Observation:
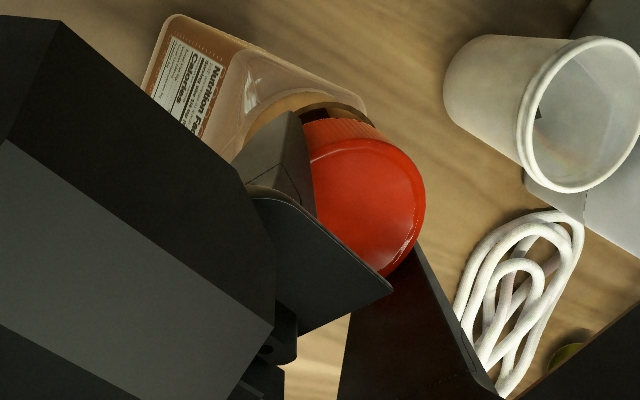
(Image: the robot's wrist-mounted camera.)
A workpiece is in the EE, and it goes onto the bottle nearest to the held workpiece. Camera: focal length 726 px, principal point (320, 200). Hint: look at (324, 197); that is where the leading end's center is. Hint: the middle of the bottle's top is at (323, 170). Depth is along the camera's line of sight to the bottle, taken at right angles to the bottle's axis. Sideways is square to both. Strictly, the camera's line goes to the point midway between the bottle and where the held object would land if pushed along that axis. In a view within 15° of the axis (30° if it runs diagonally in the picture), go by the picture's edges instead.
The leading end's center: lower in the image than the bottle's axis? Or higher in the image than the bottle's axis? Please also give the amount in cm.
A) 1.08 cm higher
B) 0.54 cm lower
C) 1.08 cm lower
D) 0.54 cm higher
B
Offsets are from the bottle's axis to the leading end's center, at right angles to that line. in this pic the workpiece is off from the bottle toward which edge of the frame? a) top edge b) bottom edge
b
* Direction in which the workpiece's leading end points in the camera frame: [-0.36, -0.44, 0.82]
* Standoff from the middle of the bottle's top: 0.36 cm
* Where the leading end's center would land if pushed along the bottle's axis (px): (318, 193)
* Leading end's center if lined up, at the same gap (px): (329, 175)
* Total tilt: 7°
